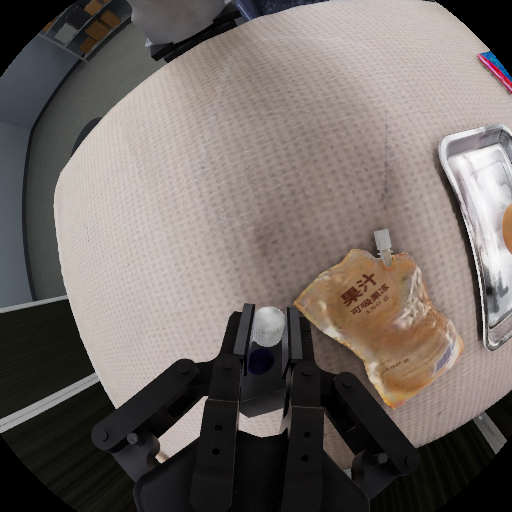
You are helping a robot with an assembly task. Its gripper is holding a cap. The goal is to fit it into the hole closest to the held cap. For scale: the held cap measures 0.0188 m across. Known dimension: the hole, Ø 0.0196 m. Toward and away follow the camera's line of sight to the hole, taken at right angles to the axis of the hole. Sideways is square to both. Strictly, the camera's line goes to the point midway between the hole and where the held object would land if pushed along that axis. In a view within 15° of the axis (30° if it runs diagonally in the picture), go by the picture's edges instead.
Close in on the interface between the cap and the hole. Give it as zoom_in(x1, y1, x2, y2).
zoom_in(230, 300, 330, 400)
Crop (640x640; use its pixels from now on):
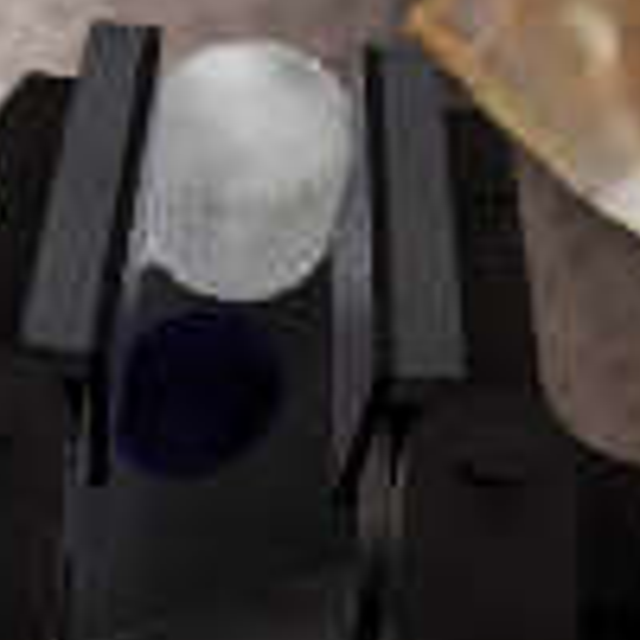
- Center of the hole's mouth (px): (190, 390)
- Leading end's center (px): (238, 222)
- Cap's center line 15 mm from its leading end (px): (249, 146)
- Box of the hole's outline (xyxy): [104, 313, 280, 472]
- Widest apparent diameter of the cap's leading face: 185 px
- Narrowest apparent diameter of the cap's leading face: 158 px
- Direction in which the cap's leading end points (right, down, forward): [-0.03, 0.76, 0.65]
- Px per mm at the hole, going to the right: 9.4
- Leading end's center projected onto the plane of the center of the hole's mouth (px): (276, 291)
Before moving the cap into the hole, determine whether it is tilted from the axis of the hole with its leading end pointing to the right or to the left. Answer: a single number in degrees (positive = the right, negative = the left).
-15
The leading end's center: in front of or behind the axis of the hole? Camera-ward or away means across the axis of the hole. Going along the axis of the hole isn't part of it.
Behind
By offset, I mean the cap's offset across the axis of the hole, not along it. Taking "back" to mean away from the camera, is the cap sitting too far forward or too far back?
too far back
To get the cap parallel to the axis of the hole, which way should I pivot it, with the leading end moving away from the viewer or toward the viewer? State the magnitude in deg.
16° toward
